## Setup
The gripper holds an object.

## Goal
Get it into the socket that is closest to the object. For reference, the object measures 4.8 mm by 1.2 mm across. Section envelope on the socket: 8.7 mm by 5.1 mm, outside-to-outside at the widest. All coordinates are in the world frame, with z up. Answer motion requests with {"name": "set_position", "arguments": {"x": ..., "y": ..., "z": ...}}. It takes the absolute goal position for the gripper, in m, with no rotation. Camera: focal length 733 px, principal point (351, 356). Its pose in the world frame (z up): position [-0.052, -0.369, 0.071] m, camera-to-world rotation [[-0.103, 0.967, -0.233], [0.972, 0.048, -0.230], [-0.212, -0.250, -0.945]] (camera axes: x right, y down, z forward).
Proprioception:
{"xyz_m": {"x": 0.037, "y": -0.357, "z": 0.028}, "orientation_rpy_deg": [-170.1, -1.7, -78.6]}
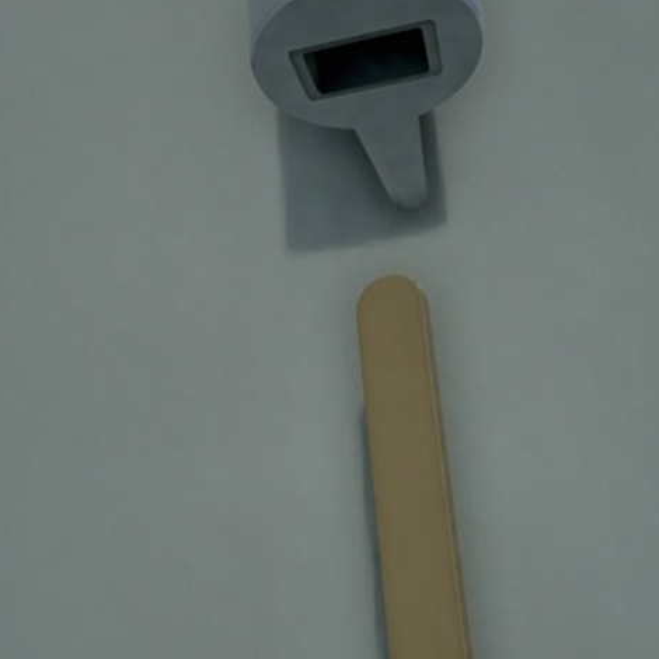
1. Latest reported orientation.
[-170.1, -1.7, -78.6]

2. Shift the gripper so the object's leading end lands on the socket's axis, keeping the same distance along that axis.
{"name": "set_position", "arguments": {"x": 0.037, "y": -0.357, "z": 0.028}}
